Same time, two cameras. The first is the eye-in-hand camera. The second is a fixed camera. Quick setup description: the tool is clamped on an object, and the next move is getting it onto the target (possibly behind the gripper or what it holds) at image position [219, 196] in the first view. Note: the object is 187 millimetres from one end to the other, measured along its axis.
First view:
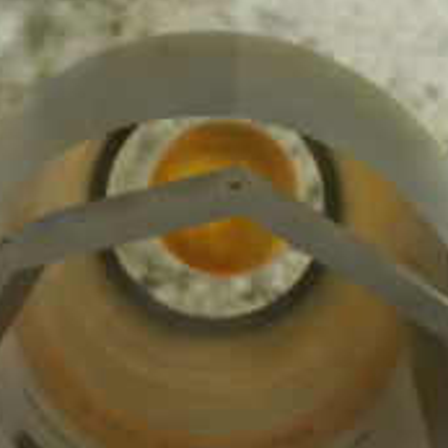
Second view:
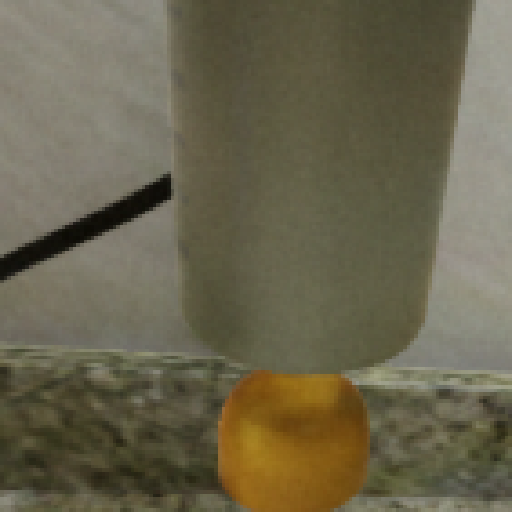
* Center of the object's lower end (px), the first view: x=214, y=205
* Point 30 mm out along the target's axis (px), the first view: x=211, y=205
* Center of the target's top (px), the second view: x=303, y=383
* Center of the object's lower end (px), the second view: x=305, y=312
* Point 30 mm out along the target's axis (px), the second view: x=311, y=264
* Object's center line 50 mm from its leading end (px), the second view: x=318, y=76
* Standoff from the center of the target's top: 18.7 mm
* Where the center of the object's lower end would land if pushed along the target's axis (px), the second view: x=300, y=384
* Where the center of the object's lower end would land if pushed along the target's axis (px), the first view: x=220, y=199
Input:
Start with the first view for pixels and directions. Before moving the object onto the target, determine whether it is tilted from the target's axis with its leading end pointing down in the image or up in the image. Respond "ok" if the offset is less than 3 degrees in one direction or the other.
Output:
ok
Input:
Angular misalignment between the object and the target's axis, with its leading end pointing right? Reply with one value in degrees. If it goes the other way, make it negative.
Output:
-3
